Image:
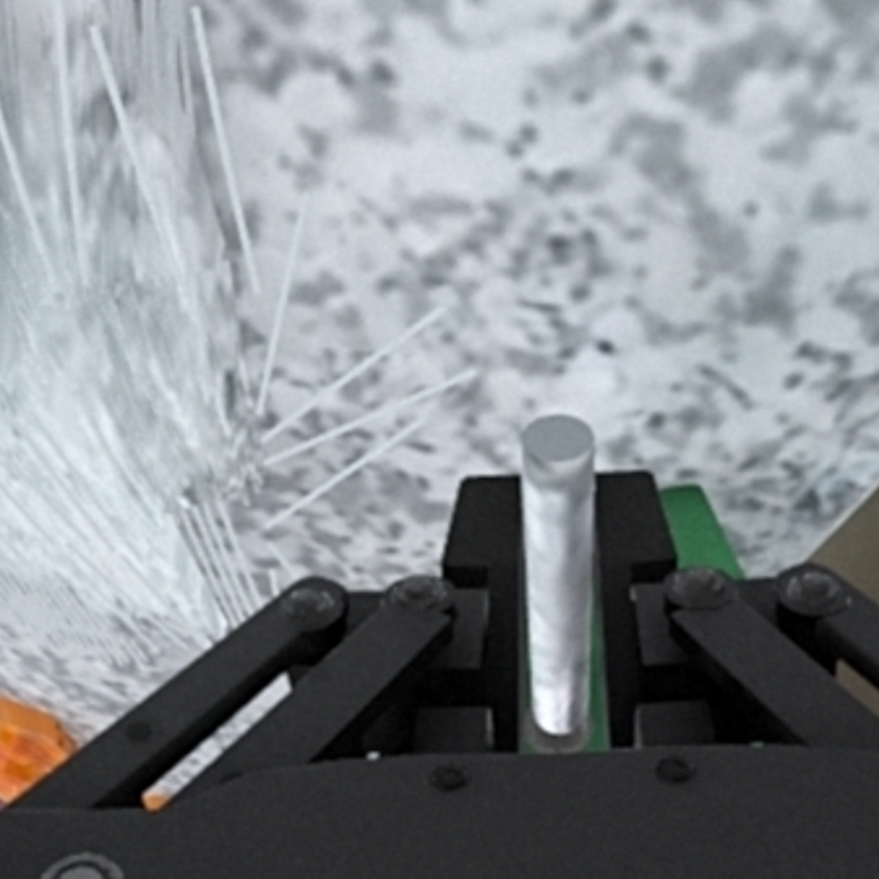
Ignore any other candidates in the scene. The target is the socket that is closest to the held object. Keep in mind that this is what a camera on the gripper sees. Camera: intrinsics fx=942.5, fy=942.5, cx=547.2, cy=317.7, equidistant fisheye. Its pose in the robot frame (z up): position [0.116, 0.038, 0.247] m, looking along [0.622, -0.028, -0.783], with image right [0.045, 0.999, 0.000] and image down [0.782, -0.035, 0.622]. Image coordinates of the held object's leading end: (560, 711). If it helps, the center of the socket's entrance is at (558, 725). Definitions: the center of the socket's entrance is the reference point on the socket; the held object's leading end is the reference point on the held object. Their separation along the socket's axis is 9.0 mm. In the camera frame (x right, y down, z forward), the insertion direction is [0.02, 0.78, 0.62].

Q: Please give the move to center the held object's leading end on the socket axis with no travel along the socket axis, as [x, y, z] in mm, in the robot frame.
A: [0.0, -0.4, -2.1]
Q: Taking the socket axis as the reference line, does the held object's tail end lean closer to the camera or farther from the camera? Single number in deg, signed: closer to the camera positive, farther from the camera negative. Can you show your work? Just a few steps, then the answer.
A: Leading end at (560, 711)
50 mm back along its center line: (558, 467)
If it were straight, that would be at (558, 494)
The difference has a component of 28.1 px farther from the camera
At about 6.83 px/mm, that's 28.1 / 6.83 = 4.1 mm
Its tail end leans asin(4.1 / 50) = 5° that way, so its leading end points closer to the camera
Answer: -5
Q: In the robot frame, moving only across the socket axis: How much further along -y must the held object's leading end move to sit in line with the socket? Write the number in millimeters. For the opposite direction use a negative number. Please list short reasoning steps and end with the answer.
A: Move right ≈ -0.4 mm, along [0.03, 1.00, 0.00]
Move farther from the camera ≈ 2.1 mm, along [0.00, 0.00, -1.00]
y: -0.4 × 1.0 + 2.1 × 0.0 = -0.4 mm
Answer: +0.4
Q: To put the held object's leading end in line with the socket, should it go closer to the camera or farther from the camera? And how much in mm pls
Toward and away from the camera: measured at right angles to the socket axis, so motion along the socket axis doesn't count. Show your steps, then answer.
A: Leading end at (560, 711), socket at (558, 725)
Gap along the axis ≈ 9.0 mm
Pushed straight in, it lands at (561, 737)
Its miss has a component of 11.7 px closer to the camera
Scale that way ≈ 5.56 px/mm
Offset = 11.7 / 5.56 = 2.1 mm
Answer: farther, 2.1 mm
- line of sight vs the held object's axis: 32 deg
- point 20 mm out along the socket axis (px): (557, 662)
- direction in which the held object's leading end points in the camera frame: [0.02, 0.83, 0.56]
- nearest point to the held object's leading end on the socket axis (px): (557, 699)
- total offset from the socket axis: 2.1 mm
